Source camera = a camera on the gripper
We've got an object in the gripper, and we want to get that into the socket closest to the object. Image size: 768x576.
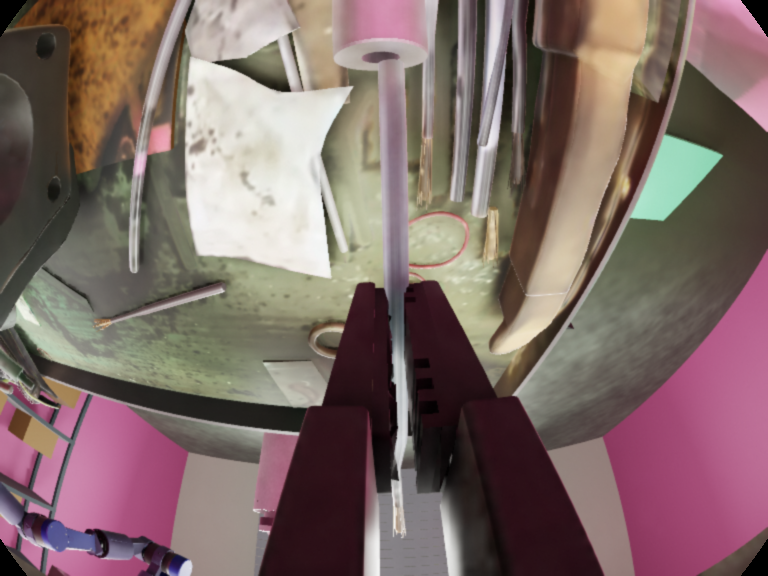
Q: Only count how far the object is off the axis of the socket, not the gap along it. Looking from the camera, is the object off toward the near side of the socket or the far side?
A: Near side
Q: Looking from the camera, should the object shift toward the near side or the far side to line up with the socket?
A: Far side
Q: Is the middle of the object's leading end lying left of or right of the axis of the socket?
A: right
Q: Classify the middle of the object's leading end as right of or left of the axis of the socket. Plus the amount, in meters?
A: right, 0.0019 m
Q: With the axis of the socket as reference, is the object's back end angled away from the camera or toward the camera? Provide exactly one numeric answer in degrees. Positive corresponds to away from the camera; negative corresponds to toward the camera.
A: -1.2
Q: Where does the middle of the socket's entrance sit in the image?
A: x=380, y=57
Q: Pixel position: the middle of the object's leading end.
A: x=391, y=63
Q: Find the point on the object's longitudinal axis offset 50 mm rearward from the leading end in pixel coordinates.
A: x=398, y=314
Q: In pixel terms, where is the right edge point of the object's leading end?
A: x=404, y=63
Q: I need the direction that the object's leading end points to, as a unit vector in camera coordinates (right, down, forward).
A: [-0.03, -0.93, -0.36]
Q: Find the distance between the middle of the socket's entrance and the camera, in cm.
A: 6.5 cm
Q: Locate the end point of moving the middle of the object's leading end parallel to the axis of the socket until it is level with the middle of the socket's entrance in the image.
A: x=390, y=54
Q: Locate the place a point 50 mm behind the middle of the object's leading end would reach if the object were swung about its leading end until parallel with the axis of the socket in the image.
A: x=397, y=311
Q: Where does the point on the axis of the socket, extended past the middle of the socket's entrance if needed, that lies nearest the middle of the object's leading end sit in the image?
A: x=381, y=66
